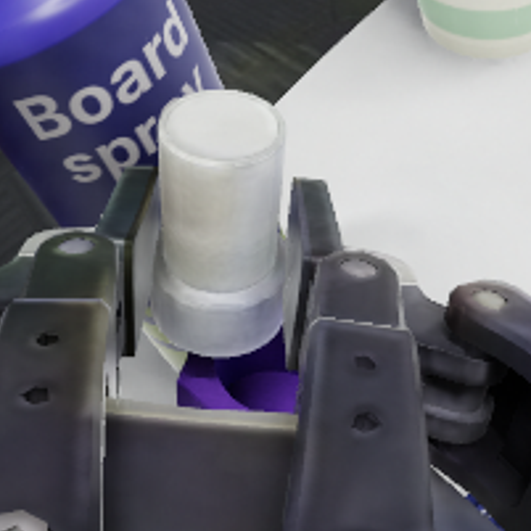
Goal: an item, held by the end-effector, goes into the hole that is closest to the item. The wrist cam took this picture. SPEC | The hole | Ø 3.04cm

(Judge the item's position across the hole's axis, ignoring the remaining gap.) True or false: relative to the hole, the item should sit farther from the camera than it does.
False
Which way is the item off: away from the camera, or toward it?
away
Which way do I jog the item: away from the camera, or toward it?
toward
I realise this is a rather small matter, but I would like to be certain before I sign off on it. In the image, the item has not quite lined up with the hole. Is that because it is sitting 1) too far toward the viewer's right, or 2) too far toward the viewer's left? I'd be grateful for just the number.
2
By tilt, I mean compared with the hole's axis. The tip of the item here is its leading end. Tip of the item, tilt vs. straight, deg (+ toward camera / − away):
-4°
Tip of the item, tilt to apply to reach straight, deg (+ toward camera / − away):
4°
